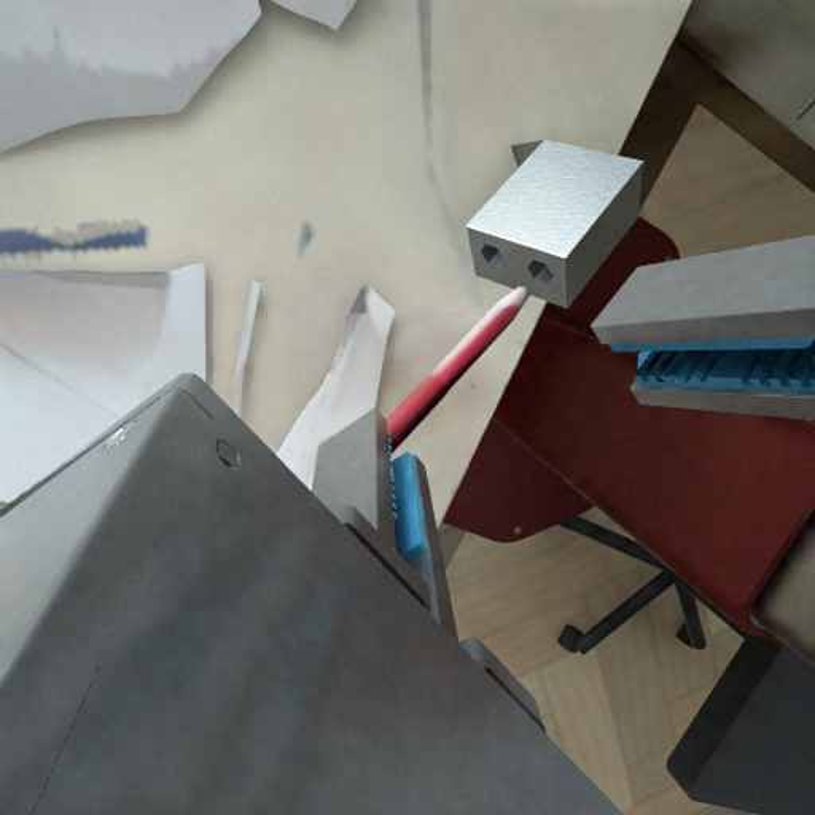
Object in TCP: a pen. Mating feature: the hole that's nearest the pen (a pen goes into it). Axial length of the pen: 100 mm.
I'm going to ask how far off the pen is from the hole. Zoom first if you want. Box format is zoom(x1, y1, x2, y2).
zoom(410, 230, 570, 390)
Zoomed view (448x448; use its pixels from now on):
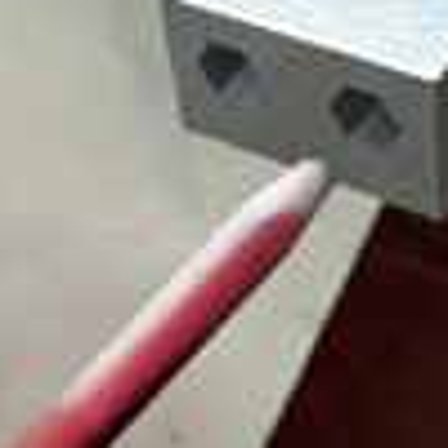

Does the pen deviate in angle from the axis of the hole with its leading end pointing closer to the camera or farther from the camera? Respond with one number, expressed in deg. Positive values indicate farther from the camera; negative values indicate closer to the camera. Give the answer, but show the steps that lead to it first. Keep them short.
Leading end at (329, 163)
50 mm back along its center line: (81, 428)
If it were straight, that would be at (103, 437)
The difference has a component of 7.3 px farther from the camera
At about 3.43 px/mm, that's 7.3 / 3.43 = 2.1 mm
Its rear end leans asin(2.1 / 50) = 2° that way, so its leading end points closer to the camera
=> -2

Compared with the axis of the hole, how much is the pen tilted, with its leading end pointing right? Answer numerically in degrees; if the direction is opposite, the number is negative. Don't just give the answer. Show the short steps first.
Leading end at (329, 163)
50 mm back along its center line: (81, 428)
If it were straight, that would be at (103, 437)
The difference has a component of 23.2 px left
At about 8.4 px/mm, that's 23.2 / 8.4 = 2.8 mm
Its rear end leans asin(2.8 / 50) = 3° that way, so its leading end points right
=> 3
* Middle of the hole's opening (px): (363, 118)
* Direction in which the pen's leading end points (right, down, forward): [0.65, -0.69, 0.31]
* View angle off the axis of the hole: 53°
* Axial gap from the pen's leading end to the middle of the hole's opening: 8.8 mm
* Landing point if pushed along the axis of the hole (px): (366, 119)
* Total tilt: 4°
